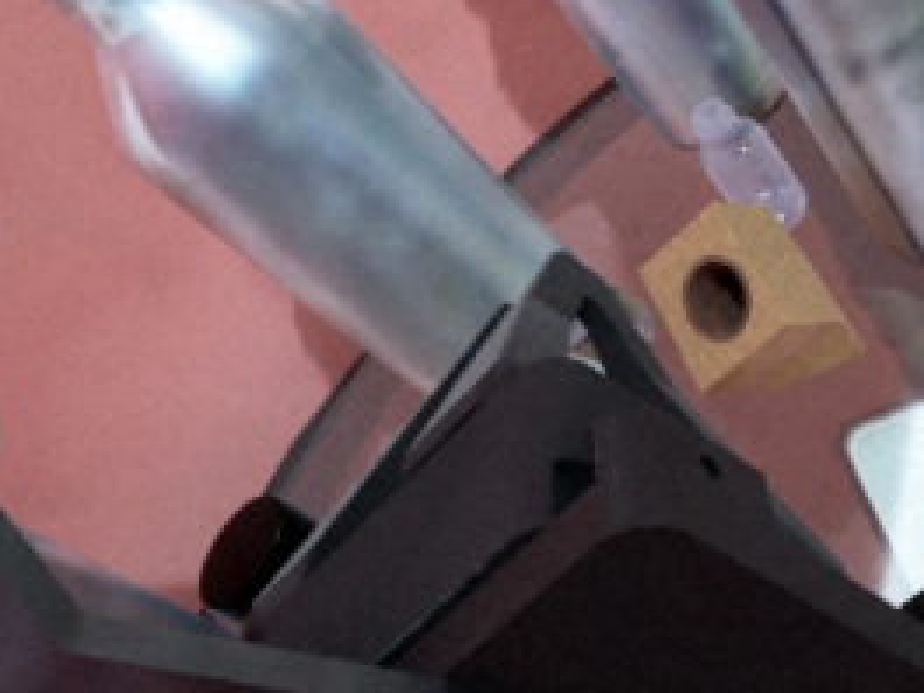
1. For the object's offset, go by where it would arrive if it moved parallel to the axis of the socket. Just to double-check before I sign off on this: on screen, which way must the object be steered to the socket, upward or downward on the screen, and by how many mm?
Upward, 7 mm

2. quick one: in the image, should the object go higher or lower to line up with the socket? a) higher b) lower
a

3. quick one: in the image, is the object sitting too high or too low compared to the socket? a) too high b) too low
b

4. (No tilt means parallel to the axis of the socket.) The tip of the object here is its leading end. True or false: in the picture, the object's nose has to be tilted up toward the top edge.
True

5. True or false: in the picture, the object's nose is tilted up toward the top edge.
False
